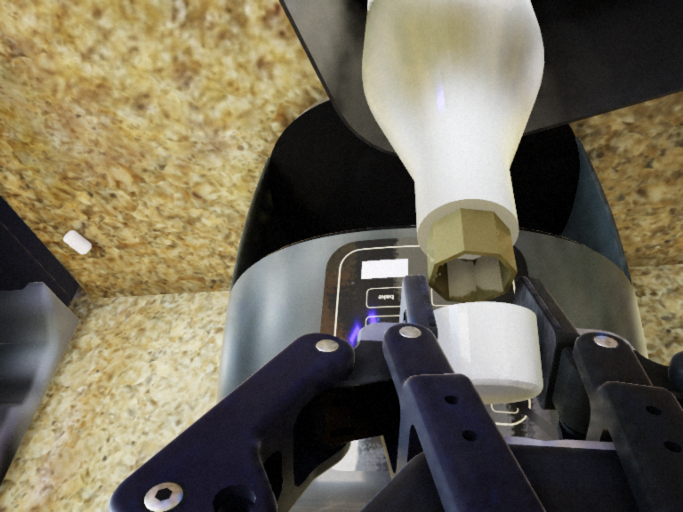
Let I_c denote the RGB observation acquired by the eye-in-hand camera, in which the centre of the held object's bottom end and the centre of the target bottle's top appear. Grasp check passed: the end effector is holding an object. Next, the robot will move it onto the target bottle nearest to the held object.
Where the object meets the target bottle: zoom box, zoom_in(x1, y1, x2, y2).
zoom_in(350, 170, 610, 430)
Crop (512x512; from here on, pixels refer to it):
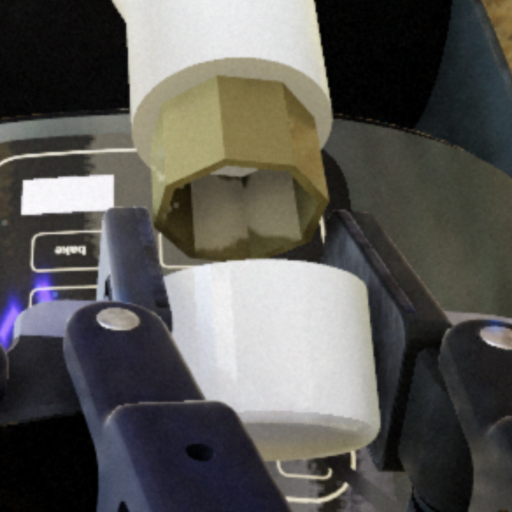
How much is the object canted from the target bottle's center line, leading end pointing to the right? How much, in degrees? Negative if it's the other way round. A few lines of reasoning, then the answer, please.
Leading end at [251, 298]
10 mm back along its center line: [256, 368]
If it were straight, that would be at [257, 360]
The difference has a component of 2.1 px to the left
At about 7.63 px/mm, that's 2.1 / 7.63 = 0.3 mm
Its rear end leans asin(0.3 / 10) = 2° that way, so its leading end points to the right
Final answer: +2
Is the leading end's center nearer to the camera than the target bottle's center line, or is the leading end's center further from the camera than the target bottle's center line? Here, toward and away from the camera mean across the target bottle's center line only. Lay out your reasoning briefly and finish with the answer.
Leading end at [251, 298], target bottle at [239, 213]
Gap along the axis ≈ 13.2 mm
Pushed straight on, it lands at [243, 225]
Its miss has a component of 11.4 px further from the camera
Scale that way ≈ 4.2 px/mm
Offset = 11.4 / 4.2 = 2.7 mm
Final answer: further
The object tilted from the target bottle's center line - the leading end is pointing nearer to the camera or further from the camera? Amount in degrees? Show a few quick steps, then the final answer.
If it were straight, the object would be seen about 56° from end-on
It's seen about 71° from end-on
Its rear end leans 71 - 56 = 15° further from the camera, so its leading end points nearer to the camera
Final answer: 15° nearer
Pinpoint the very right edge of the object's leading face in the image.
[367, 293]
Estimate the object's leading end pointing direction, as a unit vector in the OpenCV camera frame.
[0.04, -0.90, 0.43]
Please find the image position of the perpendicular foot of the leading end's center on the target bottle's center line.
[247, 287]
